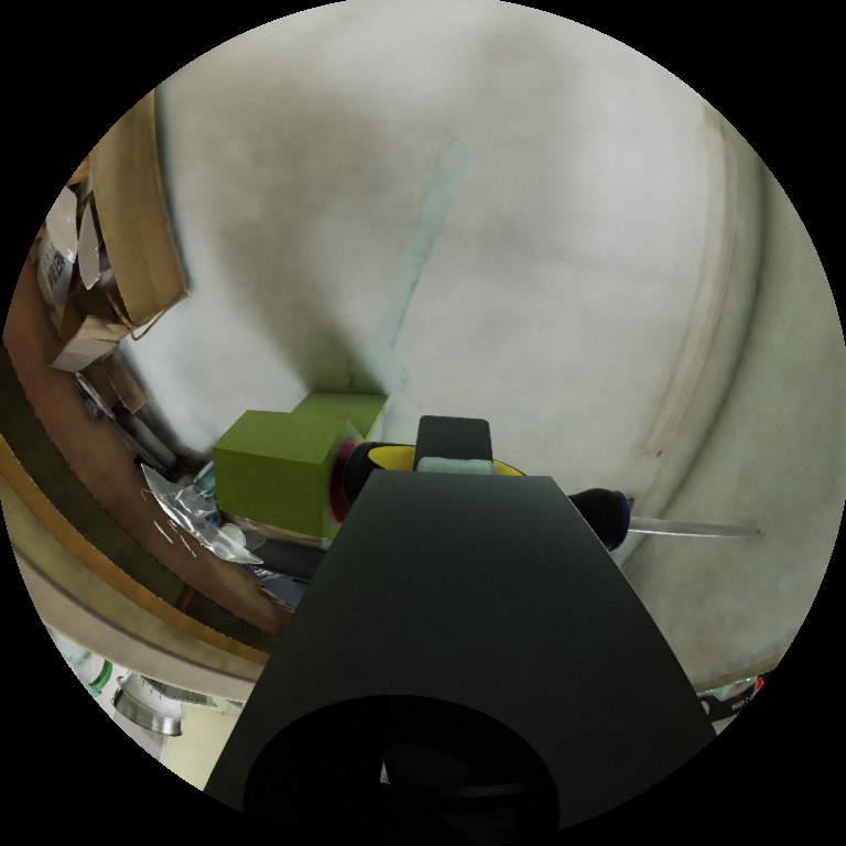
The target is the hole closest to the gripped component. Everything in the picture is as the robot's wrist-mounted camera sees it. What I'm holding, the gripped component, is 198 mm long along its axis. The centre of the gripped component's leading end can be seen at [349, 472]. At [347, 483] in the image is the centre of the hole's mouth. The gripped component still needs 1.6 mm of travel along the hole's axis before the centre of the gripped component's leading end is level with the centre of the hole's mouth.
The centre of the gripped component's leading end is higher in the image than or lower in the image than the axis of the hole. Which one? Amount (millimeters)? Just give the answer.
Higher, 4.1 mm

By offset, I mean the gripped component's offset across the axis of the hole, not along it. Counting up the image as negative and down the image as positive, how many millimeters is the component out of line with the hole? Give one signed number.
-4.1 mm

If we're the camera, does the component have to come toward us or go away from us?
away from us

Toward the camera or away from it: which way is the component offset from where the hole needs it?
Toward

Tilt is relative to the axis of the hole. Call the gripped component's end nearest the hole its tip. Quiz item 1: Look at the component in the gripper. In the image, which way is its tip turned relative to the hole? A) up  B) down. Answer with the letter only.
A

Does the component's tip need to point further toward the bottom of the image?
Yes

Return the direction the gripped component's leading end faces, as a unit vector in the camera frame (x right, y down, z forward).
[-0.97, -0.19, 0.15]

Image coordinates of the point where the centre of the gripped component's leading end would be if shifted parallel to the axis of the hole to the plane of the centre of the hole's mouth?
[345, 471]
